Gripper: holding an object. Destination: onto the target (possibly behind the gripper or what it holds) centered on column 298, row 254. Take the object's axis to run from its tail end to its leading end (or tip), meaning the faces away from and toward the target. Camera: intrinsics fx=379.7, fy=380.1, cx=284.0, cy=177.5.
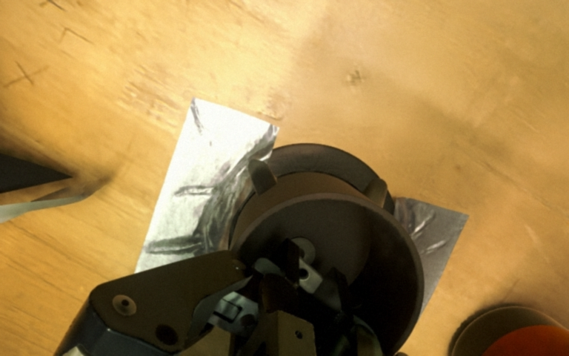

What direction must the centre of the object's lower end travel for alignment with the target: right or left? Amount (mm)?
0.0 mm
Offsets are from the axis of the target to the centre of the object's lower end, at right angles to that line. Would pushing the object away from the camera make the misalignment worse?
No
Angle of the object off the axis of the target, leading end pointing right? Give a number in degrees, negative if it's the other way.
0
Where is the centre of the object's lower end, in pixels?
(301, 271)
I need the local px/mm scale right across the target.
1.8
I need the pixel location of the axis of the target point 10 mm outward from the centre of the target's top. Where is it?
(299, 261)
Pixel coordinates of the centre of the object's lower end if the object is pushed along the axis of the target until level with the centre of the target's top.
(296, 249)
